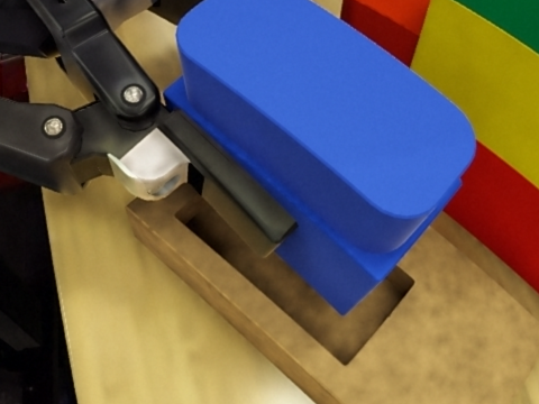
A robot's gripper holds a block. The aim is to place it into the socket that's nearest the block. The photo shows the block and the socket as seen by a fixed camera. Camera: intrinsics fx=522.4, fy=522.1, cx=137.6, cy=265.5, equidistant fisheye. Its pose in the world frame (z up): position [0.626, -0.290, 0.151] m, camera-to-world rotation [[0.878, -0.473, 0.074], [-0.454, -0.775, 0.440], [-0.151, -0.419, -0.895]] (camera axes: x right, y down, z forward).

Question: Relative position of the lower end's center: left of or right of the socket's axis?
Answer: Left
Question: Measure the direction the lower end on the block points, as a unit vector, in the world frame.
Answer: [0.11, 0.12, -0.99]
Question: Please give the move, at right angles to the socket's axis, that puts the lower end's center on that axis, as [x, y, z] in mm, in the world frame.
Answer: [-6.7, -9.7, 0.0]
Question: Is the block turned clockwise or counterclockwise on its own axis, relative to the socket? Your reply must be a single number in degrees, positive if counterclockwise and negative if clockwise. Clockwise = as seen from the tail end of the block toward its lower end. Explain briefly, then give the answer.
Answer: Across its lower end, its midline runs from (216, 131) to (380, 276)
Matched to the socket, that would run from (215, 133) to (382, 274)
So it's rolled about 1° clockwise
Answer: -1
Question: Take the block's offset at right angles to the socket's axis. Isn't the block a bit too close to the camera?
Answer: No
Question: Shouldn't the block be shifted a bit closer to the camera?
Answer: Yes
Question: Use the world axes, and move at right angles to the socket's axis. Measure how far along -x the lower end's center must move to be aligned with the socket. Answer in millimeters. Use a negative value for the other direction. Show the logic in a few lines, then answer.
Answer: Move right ≈ 2.5 mm, along [0.68, -0.73, 0.00]
Move farther from the camera ≈ -11.5 mm, along [0.73, 0.68, 0.00]
x: 2.5 × 0.68 + -11.5 × 0.73 = -6.7 mm
Answer: 6.7
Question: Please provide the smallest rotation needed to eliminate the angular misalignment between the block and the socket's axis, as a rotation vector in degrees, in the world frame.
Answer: [-7, 6, 0]
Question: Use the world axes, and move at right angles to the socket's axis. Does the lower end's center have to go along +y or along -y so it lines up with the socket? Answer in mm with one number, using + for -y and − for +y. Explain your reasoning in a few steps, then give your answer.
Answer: Move right ≈ 2.5 mm, along [0.68, -0.73, 0.00]
Move farther from the camera ≈ -11.5 mm, along [0.73, 0.68, 0.00]
y: 2.5 × -0.73 + -11.5 × 0.68 = -9.6 mm
Answer: 9.6
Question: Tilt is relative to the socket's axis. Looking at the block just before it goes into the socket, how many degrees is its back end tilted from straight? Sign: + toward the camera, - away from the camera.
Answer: +9°
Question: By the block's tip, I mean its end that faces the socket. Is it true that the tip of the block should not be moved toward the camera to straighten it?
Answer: No
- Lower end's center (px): (296, 199)
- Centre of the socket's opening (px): (294, 247)
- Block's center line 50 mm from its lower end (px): (319, 100)
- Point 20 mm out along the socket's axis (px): (304, 210)
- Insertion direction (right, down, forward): [0.15, 0.42, 0.90]
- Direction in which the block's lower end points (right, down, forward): [0.19, 0.27, 0.95]
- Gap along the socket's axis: 6.3 mm
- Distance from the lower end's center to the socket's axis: 11.8 mm
